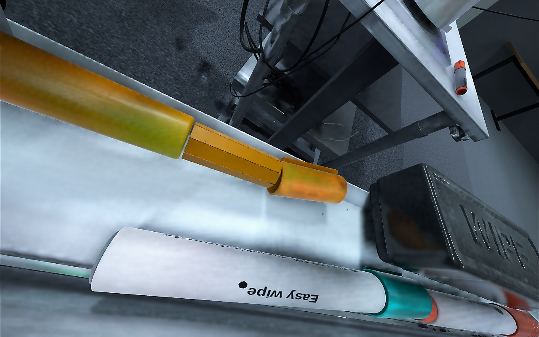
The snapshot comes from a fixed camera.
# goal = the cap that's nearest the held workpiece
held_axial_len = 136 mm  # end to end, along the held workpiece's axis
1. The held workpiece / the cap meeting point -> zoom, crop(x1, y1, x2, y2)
crop(140, 100, 290, 250)
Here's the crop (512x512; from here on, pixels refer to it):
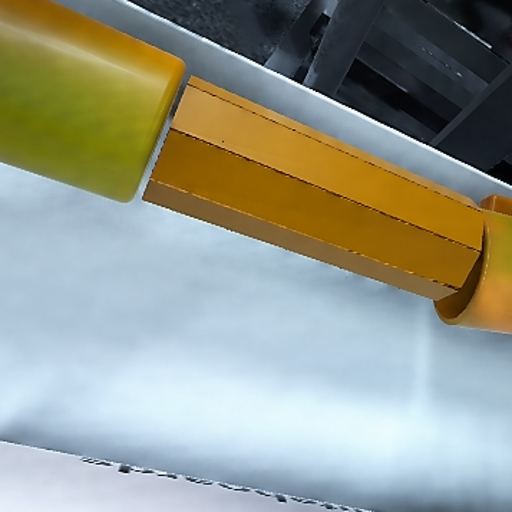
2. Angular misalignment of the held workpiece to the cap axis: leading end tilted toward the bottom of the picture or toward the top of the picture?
down
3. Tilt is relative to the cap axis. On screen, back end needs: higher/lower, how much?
Lower, 8°
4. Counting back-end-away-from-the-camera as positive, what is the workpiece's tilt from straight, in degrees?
-3 degrees
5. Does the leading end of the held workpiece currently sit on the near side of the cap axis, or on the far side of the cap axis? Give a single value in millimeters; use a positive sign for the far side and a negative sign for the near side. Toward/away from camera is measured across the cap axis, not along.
-3.8
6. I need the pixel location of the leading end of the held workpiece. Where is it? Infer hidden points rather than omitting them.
(453, 249)
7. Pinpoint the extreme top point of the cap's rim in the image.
(467, 211)
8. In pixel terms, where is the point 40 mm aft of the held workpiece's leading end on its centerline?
(119, 118)
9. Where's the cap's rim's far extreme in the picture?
(436, 260)
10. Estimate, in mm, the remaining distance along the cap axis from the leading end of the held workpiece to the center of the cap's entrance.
2.7 mm
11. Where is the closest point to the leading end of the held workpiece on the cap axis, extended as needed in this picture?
(438, 261)
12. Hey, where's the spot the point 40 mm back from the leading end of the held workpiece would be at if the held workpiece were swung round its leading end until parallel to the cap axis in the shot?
(104, 173)
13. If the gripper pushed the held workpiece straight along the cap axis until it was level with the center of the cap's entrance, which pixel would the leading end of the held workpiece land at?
(471, 253)
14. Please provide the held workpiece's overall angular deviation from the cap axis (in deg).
9°
